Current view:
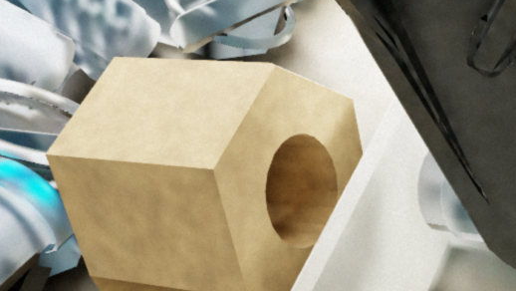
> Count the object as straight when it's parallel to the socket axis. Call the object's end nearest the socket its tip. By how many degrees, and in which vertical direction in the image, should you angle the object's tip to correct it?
2° down

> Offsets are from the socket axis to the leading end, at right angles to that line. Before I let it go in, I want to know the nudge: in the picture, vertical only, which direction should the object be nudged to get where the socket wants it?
Down

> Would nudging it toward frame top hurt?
Yes

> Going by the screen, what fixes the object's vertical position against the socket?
Bring it lower

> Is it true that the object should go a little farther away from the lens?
No

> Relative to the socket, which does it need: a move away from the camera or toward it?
toward
